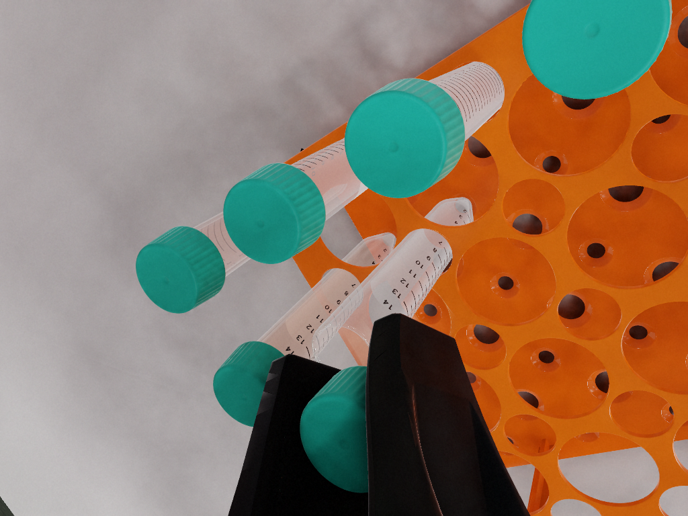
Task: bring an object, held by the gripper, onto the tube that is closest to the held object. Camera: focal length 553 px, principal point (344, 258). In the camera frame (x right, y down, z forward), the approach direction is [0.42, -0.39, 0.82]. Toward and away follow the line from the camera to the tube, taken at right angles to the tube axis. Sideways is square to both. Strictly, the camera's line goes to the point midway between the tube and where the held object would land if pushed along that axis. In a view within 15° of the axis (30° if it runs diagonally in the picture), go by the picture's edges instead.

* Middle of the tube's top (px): (343, 353)
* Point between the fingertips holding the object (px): (356, 347)
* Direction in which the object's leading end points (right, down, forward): [0.50, -0.24, 0.83]
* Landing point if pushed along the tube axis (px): (397, 372)
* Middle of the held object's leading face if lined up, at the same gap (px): (312, 393)
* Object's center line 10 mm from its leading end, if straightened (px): (351, 449)
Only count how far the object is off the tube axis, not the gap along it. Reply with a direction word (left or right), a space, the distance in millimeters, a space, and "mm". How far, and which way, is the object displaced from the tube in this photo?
right 12.2 mm
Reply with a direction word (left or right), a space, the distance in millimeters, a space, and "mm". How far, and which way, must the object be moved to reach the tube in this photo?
left 12.2 mm
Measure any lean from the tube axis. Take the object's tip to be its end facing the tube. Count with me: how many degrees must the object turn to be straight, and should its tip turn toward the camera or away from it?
5 degrees, toward the camera.
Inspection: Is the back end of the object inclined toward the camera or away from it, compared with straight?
The back end is inclined 5° toward the camera.
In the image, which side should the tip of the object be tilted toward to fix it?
Left
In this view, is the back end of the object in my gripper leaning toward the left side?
Yes
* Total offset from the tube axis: 13.2 mm
